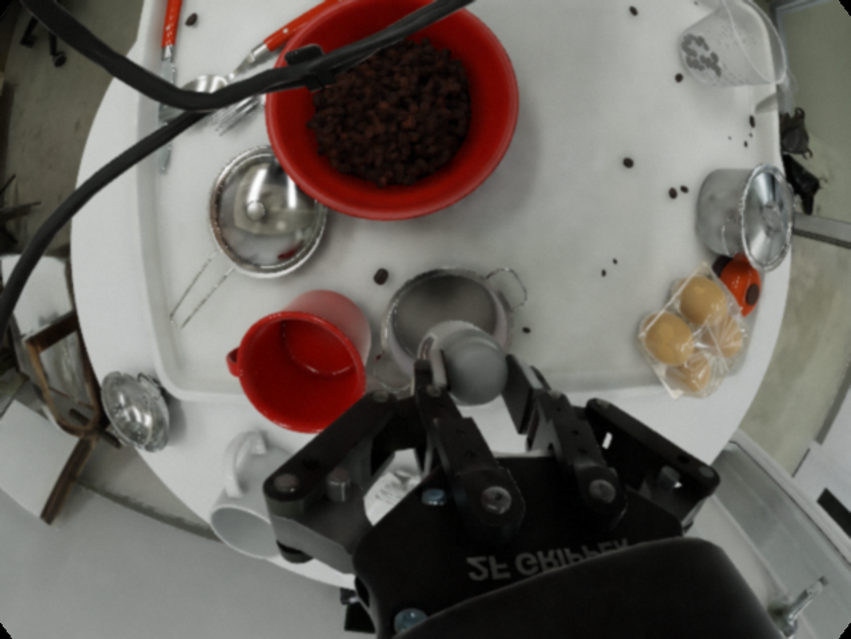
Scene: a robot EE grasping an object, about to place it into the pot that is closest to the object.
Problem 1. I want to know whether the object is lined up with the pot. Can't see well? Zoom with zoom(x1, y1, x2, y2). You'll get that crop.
zoom(270, 220, 600, 550)
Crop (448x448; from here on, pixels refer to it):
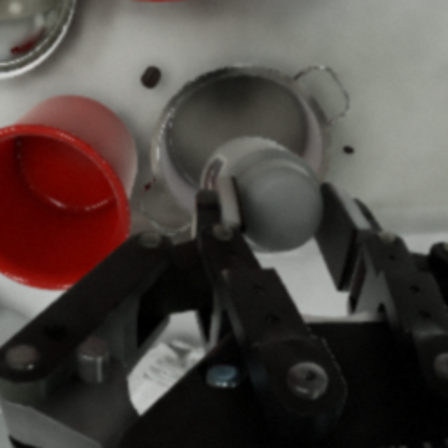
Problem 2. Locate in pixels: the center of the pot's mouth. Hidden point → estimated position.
(242,156)
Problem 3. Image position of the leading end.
(251,186)
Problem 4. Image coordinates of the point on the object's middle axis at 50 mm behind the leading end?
(271,202)
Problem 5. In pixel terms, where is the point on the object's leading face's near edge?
(236,137)
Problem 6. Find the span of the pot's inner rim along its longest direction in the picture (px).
167 px
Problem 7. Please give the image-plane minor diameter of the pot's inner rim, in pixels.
155 px
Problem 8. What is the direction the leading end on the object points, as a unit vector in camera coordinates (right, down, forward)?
[-0.07, -0.02, 1.00]
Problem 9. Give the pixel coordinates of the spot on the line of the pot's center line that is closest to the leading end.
(250,186)
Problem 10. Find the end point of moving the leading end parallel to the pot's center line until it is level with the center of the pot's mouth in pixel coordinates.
(243,156)
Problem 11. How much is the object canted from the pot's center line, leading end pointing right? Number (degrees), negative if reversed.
-6.6
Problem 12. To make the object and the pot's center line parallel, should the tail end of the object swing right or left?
left
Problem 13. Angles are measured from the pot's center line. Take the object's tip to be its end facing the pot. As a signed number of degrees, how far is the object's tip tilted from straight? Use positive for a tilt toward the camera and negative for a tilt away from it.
-16.7°
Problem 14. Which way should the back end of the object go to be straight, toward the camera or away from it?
Away from the camera, by 16.7°.
